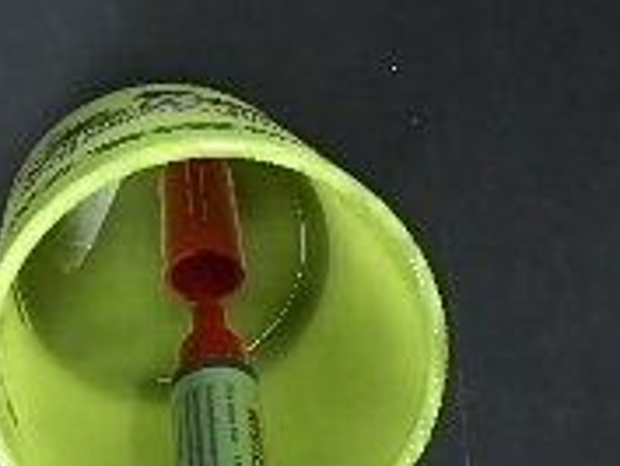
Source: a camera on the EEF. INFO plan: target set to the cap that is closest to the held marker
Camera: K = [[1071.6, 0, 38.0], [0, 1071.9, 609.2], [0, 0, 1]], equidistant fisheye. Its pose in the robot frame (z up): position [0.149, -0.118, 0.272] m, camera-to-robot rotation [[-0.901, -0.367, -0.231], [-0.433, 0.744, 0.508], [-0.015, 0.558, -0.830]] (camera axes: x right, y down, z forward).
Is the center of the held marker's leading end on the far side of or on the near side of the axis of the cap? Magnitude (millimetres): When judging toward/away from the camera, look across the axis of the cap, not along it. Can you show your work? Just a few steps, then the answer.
Leading end at (206, 294), cap at (205, 276)
Gap along the axis ≈ 6.8 mm
Pushed straight in, it lands at (203, 271)
Its miss has a component of 5.0 px to the near side
Scale that way ≈ 3.05 px/mm
Offset = 5.0 / 3.05 = 1.6 mm
=> 1.6 mm to the near side
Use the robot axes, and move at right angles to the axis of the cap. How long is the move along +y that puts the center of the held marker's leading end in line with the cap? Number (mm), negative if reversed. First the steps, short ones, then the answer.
Move right ≈ 0.1 mm, along [-0.83, -0.56, 0.10]
Move to the far side ≈ 1.6 mm, along [-0.52, 0.69, -0.51]
y: 0.1 × -0.56 + 1.6 × 0.69 = 1.0 mm
=> 1.0
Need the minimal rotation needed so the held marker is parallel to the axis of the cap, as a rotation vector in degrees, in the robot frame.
[-6, -3, 0]
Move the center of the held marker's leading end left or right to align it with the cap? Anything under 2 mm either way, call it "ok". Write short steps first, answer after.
Leading end at (206, 294), cap at (205, 276)
Gap along the axis ≈ 6.8 mm
Pushed straight in, it lands at (203, 271)
Its miss has a component of 0.6 px left
Scale that way ≈ 4.55 px/mm
Offset = 0.6 / 4.55 = 0.1 mm
=> ok
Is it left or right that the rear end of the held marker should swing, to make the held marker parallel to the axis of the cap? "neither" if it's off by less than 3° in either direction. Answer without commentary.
neither
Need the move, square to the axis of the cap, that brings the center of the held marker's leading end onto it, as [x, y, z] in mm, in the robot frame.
[-1.0, 1.0, -0.8]
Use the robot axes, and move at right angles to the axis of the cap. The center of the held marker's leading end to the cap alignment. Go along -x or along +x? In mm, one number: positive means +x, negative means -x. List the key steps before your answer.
Move right ≈ 0.1 mm, along [-0.83, -0.56, 0.10]
Move to the far side ≈ 1.6 mm, along [-0.52, 0.69, -0.51]
x: 0.1 × -0.83 + 1.6 × -0.52 = -0.9 mm
=> -0.9
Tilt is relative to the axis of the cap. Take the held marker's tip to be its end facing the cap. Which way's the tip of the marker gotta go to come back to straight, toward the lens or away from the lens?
Toward
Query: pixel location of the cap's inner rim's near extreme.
(202, 253)
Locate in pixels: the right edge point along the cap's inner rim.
(239, 274)
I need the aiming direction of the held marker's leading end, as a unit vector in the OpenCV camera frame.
[0.04, -0.85, 0.52]
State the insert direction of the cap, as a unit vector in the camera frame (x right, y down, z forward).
[0.03, -0.91, 0.42]
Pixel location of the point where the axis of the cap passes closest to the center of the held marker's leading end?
(207, 299)
